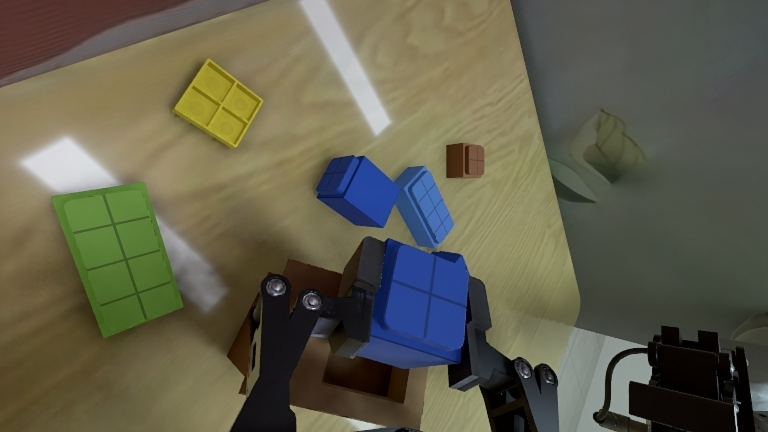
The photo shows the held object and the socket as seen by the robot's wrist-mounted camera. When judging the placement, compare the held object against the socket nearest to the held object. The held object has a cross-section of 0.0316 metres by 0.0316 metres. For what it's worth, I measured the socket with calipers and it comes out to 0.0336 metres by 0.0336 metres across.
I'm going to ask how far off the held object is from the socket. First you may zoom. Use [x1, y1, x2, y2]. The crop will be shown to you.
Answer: [240, 172, 500, 432]
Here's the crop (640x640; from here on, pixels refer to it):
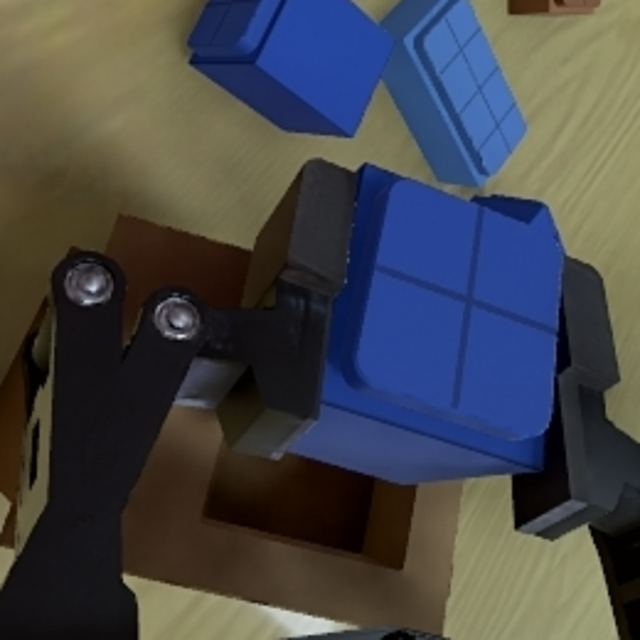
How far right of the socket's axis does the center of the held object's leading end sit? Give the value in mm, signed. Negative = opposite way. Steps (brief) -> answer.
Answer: Leading end at (338,359), socket at (327,435)
Gap along the axis ≈ 4.4 mm
Pushed straight in, it lands at (332,362)
Its miss has a component of 4.4 px right
Scale that way ≈ 5.78 px/mm
Offset = 4.4 / 5.78 = 0.8 mm
So: 0.8
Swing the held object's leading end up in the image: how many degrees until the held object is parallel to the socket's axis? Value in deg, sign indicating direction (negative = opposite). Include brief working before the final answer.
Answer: Leading end at (338,359)
30 mm back along its center line: (420,322)
If it were straight, that would be at (390,334)
The difference has a component of 13.7 px up in the image
At about 7.61 px/mm, that's 13.7 / 7.61 = 1.8 mm
Its tail end leans asin(1.8 / 30) = 3° that way, so its leading end points down in the image
So: 3
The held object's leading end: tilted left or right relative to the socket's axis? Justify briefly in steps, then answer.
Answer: Leading end at (338,359)
30 mm back along its center line: (420,322)
If it were straight, that would be at (390,334)
The difference has a component of 31.0 px right
At about 7.07 px/mm, that's 31.0 / 7.07 = 4.4 mm
Its tail end leans asin(4.4 / 30) = 8° that way, so its leading end points left
So: Left
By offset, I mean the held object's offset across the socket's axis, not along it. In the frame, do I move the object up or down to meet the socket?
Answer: down
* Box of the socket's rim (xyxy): [198, 309, 438, 571]
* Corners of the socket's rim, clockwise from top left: (256,309), (438,359), (403,571), (198,523)
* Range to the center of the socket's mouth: 14.3 cm
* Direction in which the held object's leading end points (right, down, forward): [-0.39, 0.43, 0.82]
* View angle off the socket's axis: 13 degrees
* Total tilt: 9 degrees
